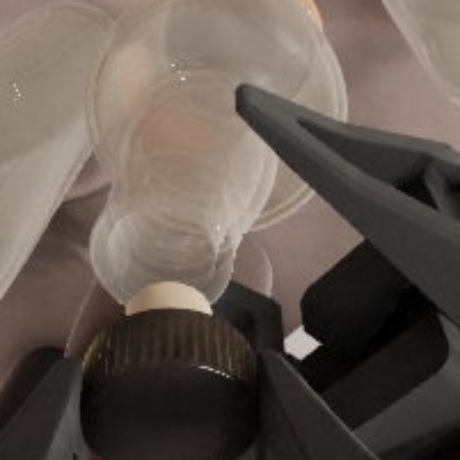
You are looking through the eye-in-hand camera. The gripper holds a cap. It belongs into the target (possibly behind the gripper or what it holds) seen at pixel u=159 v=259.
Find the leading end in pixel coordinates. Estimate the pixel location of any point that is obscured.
(168, 312)
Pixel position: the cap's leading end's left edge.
(126, 304)
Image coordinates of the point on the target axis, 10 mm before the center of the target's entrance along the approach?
(149, 285)
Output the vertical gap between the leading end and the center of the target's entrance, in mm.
19.2 mm
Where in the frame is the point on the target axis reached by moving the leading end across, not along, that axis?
(139, 312)
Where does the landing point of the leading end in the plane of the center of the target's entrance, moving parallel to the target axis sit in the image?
(184, 259)
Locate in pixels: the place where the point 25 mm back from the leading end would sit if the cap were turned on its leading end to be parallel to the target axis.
(138, 404)
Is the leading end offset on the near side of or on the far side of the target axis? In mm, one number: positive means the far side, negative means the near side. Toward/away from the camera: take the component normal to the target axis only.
-2.0
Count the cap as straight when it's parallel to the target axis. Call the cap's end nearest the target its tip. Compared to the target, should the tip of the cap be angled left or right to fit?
Right.
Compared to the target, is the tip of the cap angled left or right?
Left.
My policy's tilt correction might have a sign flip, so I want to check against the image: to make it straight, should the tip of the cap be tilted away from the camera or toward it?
The tip should be tilted away from the camera.
